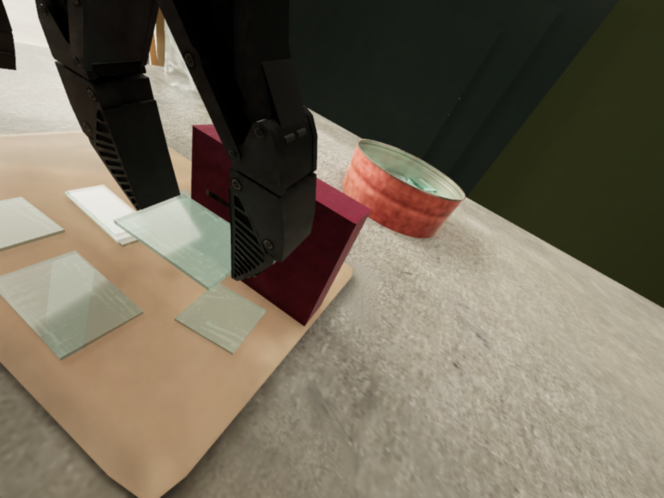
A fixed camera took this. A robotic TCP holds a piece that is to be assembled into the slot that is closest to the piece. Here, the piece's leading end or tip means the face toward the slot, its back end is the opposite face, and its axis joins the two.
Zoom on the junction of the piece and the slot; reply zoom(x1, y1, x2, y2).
zoom(130, 120, 340, 330)
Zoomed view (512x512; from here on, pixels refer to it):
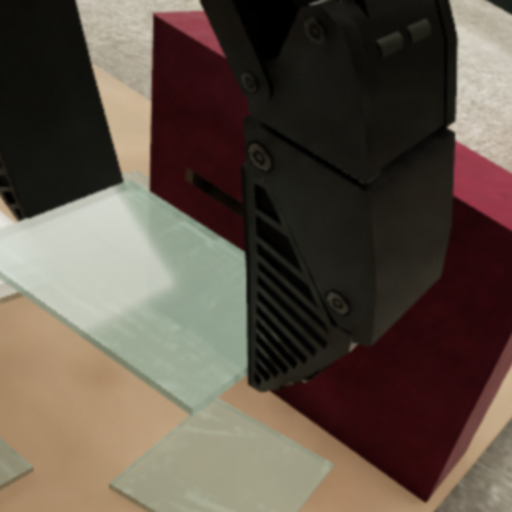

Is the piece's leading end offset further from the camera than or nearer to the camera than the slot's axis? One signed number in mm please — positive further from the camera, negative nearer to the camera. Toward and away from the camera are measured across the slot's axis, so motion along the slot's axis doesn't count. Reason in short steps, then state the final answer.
Leading end at (226, 244), slot at (279, 235)
Gap along the axis ≈ 22.2 mm
Pushed straight in, it lands at (282, 220)
Its miss has a component of 9.5 px nearer to the camera
Scale that way ≈ 2.19 px/mm
Offset = 9.5 / 2.19 = 4.3 mm
Final answer: -4.3

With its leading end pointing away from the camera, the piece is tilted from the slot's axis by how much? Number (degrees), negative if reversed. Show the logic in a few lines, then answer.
If it were straight, the piece would be seen about 54° from end-on
It's seen about 57° from end-on
Its back end leans 57 - 54 = 3° further from the camera, so its leading end points nearer to the camera
Final answer: -3

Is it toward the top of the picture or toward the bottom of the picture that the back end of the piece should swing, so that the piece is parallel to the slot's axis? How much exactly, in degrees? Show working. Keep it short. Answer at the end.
Leading end at (226, 244)
30 mm back along its center line: (129, 295)
If it were straight, that would be at (127, 285)
The difference has a component of 10.6 px toward the bottom of the picture
At about 4.35 px/mm, that's 10.6 / 4.35 = 2.4 mm
Its back end leans asin(2.4 / 30) = 5° that way, so its leading end points toward the top of the picture
Final answer: Up, 5°

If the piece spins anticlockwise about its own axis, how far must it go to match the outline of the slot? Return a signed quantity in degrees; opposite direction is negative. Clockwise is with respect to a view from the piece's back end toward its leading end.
-1
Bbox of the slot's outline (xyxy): [192, 171, 374, 302]
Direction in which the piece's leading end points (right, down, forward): [0.46, -0.50, 0.74]
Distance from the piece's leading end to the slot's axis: 5.6 mm
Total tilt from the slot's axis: 6°
